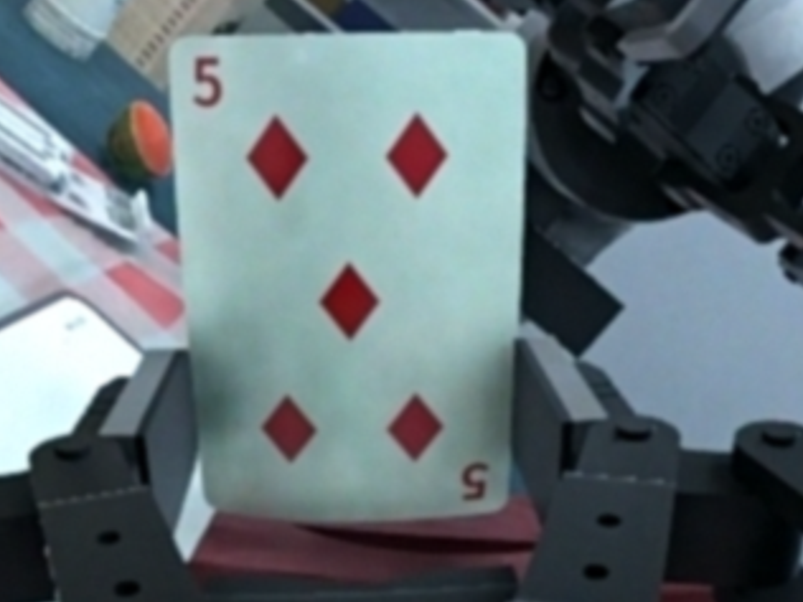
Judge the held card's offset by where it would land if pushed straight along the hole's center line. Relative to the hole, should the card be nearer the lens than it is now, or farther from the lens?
Farther
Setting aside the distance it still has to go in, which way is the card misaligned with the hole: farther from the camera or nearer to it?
Nearer
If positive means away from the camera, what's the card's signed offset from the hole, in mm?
-4.5 mm
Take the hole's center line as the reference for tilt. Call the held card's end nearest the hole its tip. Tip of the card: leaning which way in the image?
Right
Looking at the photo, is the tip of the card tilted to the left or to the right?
To the right.
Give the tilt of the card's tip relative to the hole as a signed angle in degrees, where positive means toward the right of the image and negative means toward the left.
+4°
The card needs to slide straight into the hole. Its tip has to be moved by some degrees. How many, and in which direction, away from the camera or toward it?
14 degrees, toward the camera.
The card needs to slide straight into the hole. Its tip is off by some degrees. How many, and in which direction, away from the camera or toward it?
14 degrees, away from the camera.
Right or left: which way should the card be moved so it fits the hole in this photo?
right
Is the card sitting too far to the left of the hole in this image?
Yes
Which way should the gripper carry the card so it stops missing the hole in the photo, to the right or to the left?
It should carry it to the right.
